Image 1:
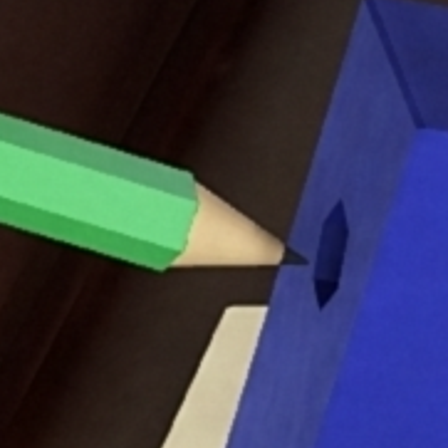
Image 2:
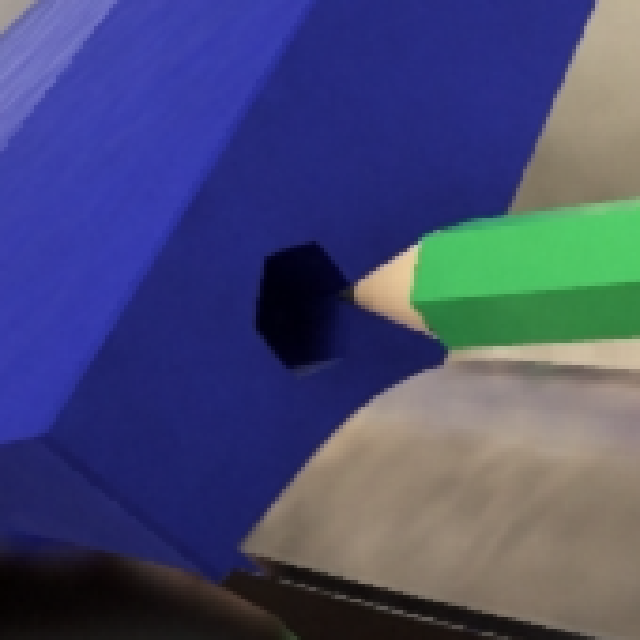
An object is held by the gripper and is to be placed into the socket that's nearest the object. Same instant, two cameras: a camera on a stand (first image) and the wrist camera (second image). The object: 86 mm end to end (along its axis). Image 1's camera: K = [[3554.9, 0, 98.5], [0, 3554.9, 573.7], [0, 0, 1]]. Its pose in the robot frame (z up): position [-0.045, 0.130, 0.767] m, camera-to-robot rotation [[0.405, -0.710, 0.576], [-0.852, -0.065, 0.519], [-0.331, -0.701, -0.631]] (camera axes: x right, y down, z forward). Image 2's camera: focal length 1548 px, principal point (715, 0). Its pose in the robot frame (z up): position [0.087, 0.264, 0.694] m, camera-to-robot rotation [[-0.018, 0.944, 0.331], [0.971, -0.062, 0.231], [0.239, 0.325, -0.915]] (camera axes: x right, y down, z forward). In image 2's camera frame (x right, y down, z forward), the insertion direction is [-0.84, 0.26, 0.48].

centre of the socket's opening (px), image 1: (330, 254)
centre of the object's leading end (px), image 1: (307, 262)
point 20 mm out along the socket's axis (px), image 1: (81, 213)
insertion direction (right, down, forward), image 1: [0.97, 0.14, 0.22]
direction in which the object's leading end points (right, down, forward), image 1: [0.91, 0.25, 0.33]
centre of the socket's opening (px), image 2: (306, 308)
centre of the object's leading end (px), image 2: (340, 296)
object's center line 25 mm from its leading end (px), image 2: (628, 266)
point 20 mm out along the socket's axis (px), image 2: (554, 251)
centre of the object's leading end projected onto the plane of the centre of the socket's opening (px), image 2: (326, 299)
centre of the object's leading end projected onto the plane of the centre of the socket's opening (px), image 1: (323, 265)
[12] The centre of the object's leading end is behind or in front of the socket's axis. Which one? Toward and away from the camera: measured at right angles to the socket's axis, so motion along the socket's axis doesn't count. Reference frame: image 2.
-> behind
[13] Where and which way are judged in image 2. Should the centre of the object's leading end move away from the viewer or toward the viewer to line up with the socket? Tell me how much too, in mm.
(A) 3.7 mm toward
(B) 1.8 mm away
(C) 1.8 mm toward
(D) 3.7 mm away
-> C
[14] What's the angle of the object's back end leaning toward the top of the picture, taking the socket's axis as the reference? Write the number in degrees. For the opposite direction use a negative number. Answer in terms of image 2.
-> -5
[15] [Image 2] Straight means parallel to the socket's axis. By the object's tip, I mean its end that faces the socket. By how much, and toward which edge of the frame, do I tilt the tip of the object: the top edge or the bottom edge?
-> 5° toward the bottom edge
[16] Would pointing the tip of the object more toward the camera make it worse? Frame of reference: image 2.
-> No
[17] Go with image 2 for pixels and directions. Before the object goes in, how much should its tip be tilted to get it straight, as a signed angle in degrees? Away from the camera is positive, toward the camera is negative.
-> -8°
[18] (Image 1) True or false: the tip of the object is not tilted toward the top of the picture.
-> True
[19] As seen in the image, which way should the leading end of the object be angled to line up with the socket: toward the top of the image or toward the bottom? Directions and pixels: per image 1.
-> top
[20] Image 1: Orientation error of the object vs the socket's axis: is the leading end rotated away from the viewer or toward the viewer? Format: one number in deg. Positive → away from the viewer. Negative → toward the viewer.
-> 6
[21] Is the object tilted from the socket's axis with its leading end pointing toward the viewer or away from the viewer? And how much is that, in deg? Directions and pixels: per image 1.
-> away, 6°
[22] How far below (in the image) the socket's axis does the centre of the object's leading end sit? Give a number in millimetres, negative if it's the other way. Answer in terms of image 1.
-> 0.9
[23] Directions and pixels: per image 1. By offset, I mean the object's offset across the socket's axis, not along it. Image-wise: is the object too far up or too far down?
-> Too far down
